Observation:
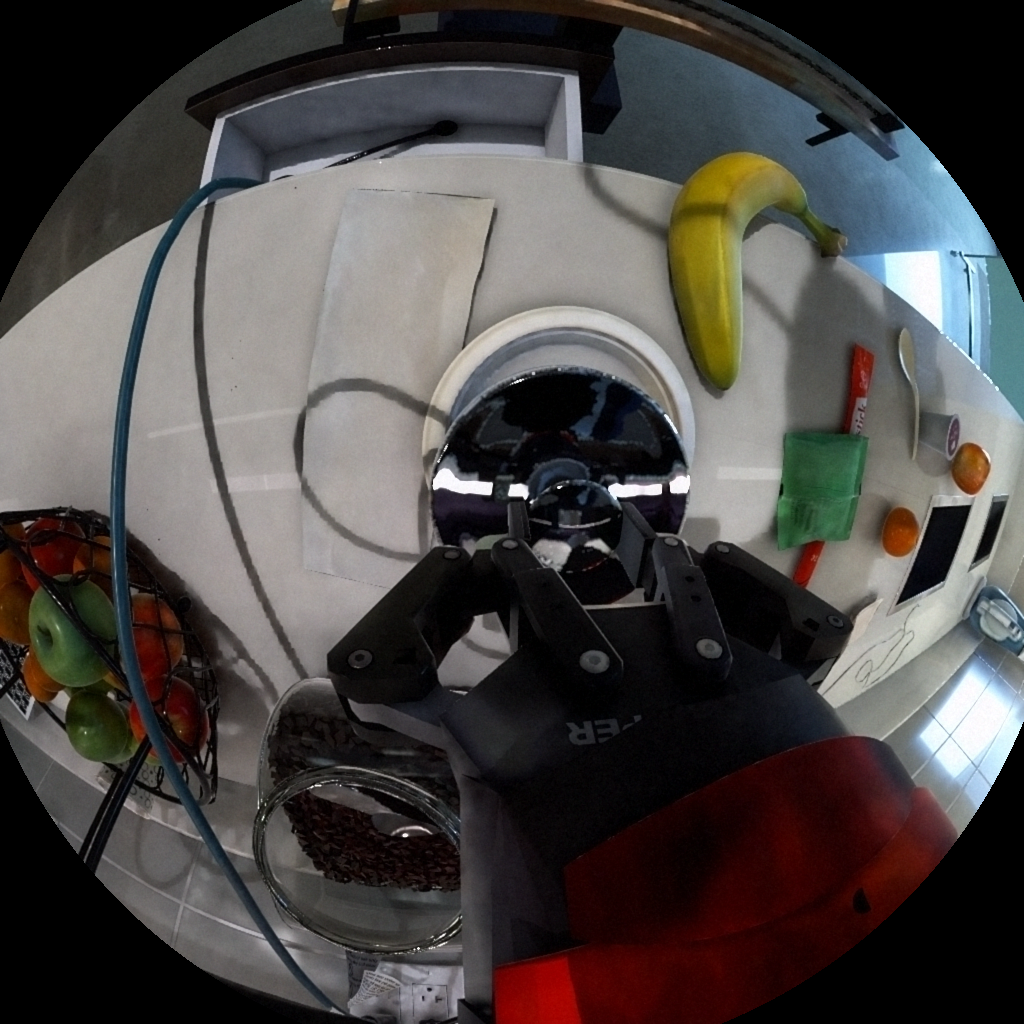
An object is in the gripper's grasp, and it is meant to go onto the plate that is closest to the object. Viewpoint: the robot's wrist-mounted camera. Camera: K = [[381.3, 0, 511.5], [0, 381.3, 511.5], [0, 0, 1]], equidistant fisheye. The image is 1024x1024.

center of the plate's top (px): [572, 453]
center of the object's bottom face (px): [560, 494]
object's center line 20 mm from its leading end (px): [566, 508]
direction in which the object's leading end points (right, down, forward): [-0.02, -0.39, 0.92]
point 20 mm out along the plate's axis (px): [583, 463]
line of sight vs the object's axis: 22°
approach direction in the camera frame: [-0.11, -0.38, 0.92]
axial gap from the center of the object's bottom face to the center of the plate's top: 6.1 mm
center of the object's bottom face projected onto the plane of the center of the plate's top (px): [558, 490]
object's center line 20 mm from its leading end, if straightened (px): [570, 508]
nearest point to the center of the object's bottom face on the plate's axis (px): [575, 456]

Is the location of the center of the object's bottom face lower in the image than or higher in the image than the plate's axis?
lower

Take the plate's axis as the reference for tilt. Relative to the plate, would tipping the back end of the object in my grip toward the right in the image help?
Yes

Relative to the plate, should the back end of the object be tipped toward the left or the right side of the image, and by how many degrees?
Toward the right side, 5 degrees
